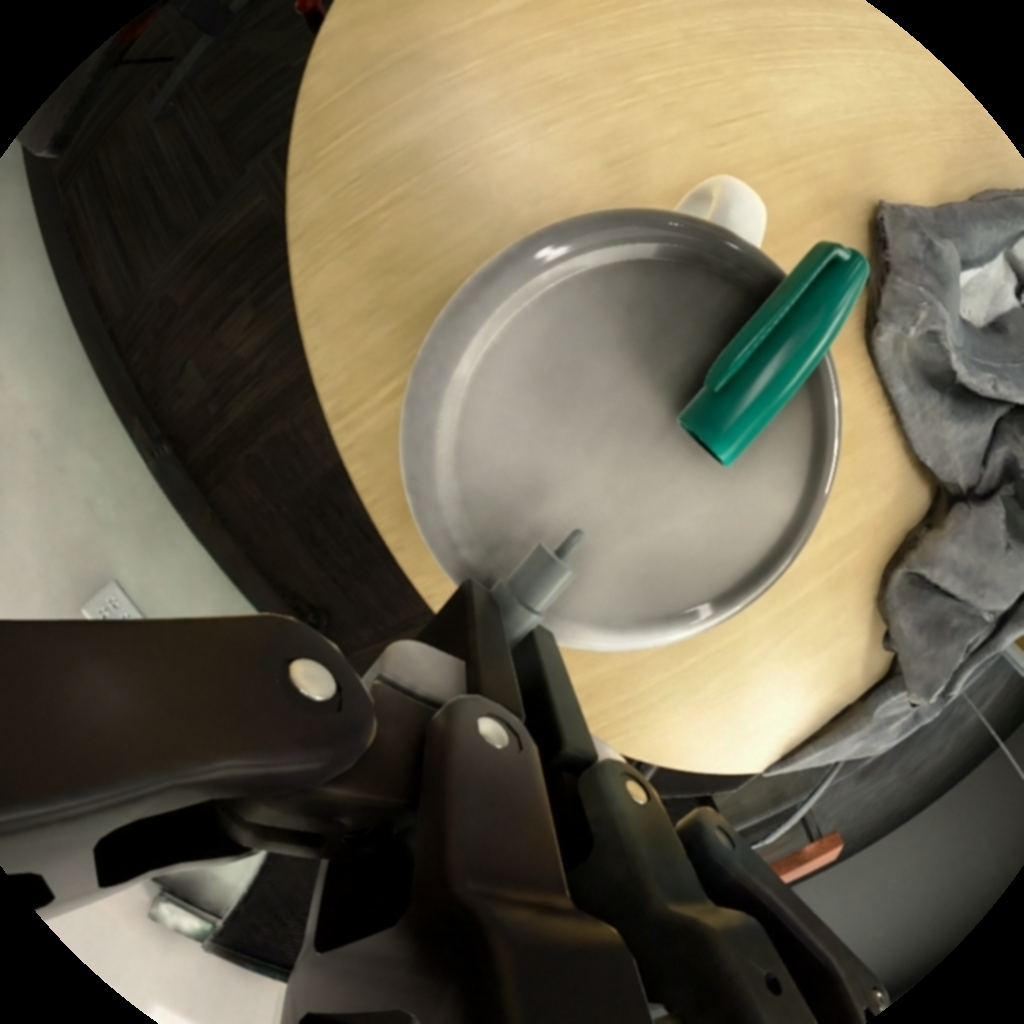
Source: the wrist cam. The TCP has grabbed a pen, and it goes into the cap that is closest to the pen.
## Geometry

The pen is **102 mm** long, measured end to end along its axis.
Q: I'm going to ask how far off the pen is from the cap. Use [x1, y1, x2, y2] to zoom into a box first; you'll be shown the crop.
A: [440, 320, 810, 690]
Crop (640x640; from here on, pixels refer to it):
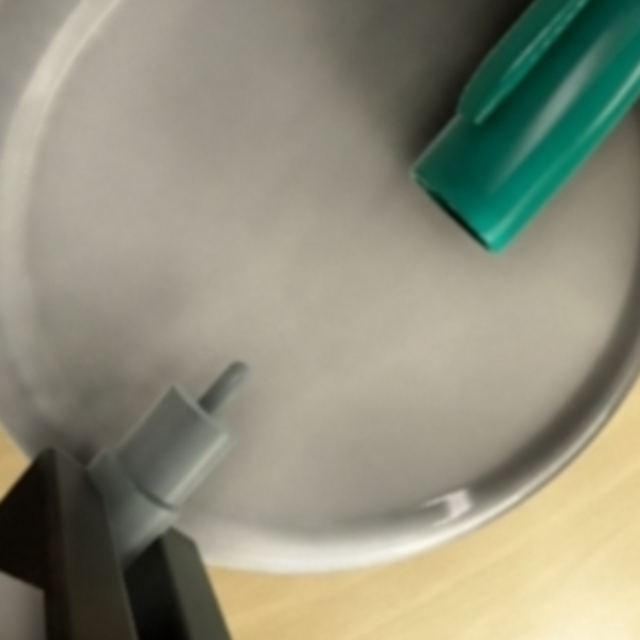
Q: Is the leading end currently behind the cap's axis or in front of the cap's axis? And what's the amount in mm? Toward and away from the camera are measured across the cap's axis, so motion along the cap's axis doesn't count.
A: 0.3 mm in front
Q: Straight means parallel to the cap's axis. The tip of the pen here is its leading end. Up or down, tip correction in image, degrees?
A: Down 3.9°
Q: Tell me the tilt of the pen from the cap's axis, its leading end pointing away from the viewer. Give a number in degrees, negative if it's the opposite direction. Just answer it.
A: 10.3
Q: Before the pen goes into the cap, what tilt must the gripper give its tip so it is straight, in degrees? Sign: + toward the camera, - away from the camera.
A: +10.3°
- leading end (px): (246, 364)
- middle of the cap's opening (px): (452, 213)
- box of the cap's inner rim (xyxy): [414, 176, 490, 250]
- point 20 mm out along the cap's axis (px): (320, 353)
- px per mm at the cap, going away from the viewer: 0.8
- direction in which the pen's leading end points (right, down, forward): [0.63, -0.76, -0.15]
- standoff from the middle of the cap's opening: 26.4 mm
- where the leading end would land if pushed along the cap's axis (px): (418, 180)
